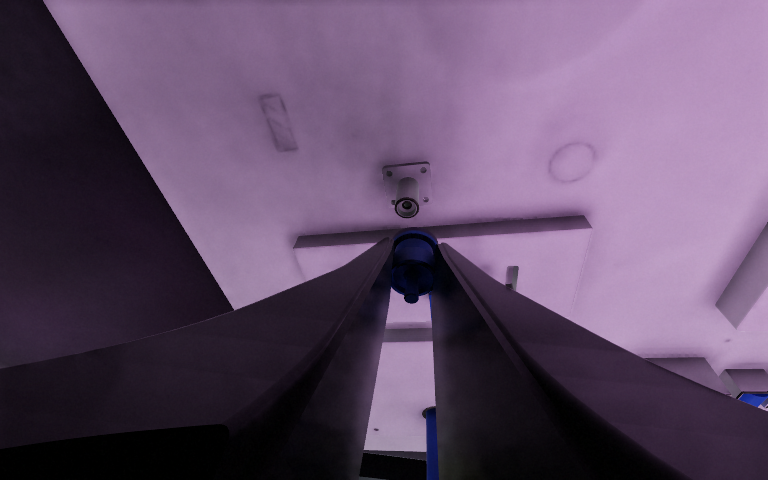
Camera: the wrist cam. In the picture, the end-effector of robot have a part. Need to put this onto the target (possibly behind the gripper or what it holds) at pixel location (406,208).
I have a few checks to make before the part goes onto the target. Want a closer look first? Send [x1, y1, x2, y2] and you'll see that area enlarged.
[340, 180, 490, 330]
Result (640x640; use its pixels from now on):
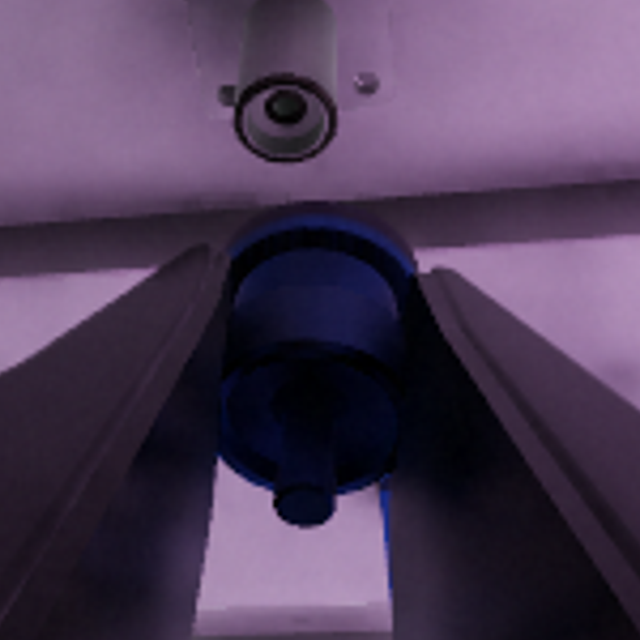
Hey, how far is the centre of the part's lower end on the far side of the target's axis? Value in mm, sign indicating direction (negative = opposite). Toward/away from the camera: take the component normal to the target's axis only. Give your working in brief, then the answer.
Leading end at [316, 280], target at [285, 122]
Gap along the axis ≈ 17.7 mm
Pushed straight on, it lands at [319, 141]
Its miss has a component of 17.9 px to the far side
Scale that way ≈ 10.51 px/mm
Offset = 17.9 / 10.51 = 1.7 mm
Final answer: 1.7
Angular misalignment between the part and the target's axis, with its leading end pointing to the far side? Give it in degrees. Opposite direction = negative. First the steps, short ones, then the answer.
Leading end at [316, 280]
20 mm back along its center line: [305, 483]
If it were straight, that would be at [312, 490]
The difference has a component of 6.3 px to the near side
At about 11.54 px/mm, that's 6.3 / 11.54 = 0.5 mm
Its back end leans asin(0.5 / 20) = 1° that way, so its leading end points to the far side
Final answer: 1
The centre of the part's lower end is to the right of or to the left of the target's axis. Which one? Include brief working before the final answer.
Leading end at [316, 280], target at [285, 122]
Gap along the axis ≈ 17.7 mm
Pushed straight on, it lands at [319, 141]
Its miss has a component of 35.2 px right
Scale that way ≈ 12.55 px/mm
Offset = 35.2 / 12.55 = 2.8 mm
Final answer: right
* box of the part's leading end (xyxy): [214, 195, 421, 359]
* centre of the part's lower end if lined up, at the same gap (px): [277, 260]
